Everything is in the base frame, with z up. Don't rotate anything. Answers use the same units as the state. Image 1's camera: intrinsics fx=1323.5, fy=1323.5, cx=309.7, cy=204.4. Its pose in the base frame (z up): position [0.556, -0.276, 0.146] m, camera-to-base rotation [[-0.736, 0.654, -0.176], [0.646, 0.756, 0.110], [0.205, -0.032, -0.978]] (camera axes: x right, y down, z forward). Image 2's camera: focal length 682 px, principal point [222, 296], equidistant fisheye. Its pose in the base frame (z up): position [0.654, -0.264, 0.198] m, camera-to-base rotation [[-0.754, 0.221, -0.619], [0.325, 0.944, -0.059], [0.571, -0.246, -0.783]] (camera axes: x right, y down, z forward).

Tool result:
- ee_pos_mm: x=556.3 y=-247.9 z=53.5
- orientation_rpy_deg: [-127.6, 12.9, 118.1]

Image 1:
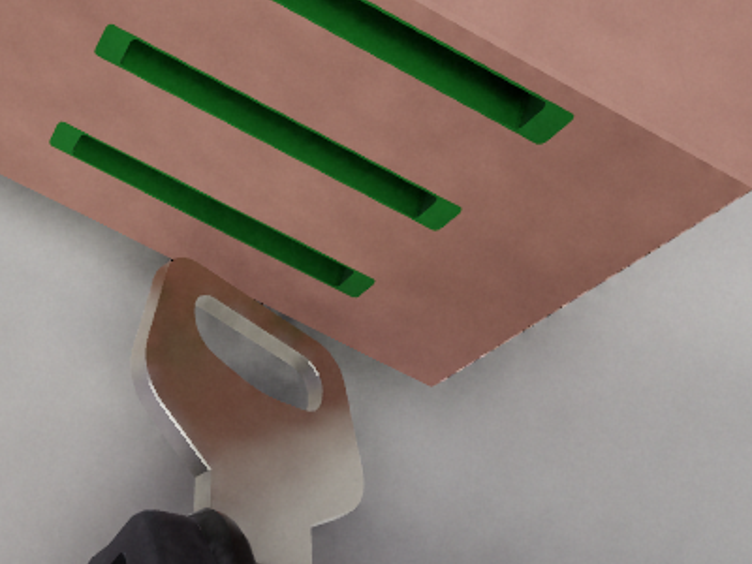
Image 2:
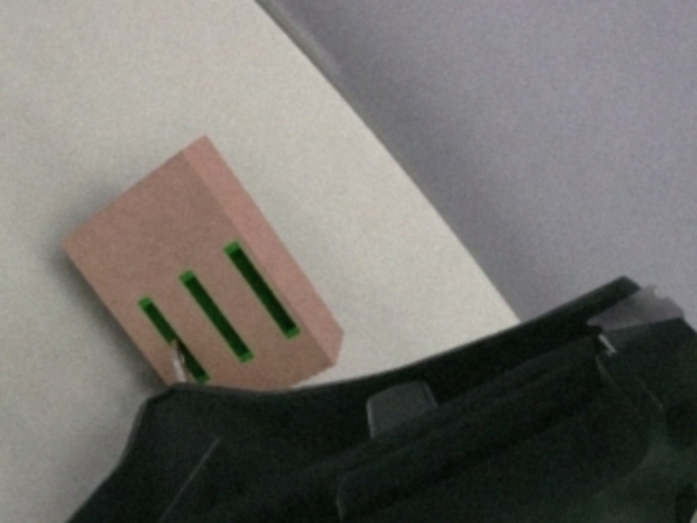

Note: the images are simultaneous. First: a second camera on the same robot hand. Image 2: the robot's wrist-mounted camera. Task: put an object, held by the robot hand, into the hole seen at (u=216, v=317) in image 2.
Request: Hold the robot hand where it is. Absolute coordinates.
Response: x=556.3 y=-247.9 z=53.5

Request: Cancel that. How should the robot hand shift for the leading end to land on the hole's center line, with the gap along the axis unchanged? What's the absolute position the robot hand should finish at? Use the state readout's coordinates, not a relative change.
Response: x=553.1 y=-255.6 z=66.4
